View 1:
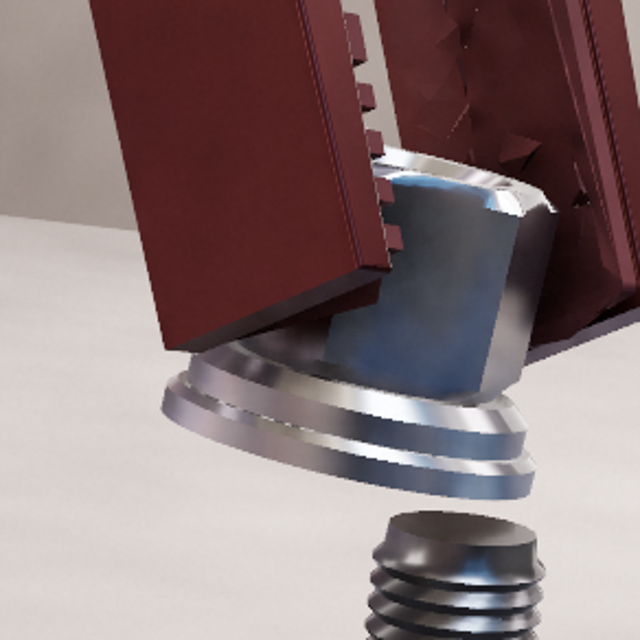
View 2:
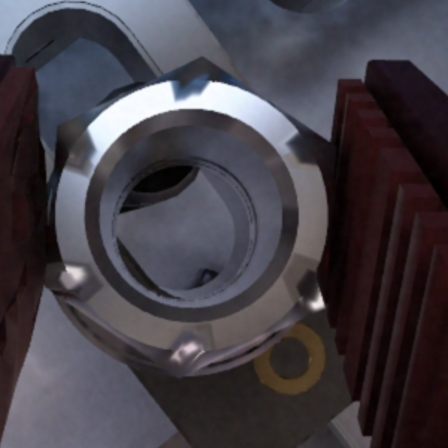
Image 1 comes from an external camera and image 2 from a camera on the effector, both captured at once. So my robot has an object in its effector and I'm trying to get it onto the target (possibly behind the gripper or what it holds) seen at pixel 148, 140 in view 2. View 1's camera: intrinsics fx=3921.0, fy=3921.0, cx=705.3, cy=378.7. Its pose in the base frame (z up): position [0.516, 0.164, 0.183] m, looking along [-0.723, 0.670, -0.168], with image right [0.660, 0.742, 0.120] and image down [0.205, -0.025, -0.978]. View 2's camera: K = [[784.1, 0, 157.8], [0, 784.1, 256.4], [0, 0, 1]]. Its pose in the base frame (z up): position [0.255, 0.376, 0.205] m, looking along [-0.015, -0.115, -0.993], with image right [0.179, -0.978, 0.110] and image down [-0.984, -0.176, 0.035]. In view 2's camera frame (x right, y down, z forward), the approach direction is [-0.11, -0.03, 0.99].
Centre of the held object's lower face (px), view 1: (346, 448)
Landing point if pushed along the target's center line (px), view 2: (177, 232)
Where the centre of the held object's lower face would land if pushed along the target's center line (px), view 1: (340, 503)
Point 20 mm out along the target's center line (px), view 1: (489, 293)

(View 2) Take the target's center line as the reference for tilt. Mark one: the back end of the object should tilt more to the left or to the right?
right
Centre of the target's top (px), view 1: (463, 527)
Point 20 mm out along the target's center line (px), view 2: (169, 116)

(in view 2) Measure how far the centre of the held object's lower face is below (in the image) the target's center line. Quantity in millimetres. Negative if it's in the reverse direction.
11
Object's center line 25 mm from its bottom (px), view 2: (191, 215)
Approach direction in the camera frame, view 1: [-0.12, 0.98, 0.17]

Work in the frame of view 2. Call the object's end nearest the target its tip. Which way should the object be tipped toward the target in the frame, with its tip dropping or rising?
rising

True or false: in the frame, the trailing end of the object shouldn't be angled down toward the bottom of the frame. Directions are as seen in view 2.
False
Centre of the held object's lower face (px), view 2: (182, 232)

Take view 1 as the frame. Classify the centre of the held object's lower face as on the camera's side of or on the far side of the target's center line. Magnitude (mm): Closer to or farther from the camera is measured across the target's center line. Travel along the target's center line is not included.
Far side, 5 mm

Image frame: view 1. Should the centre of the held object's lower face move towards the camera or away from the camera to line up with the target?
Towards
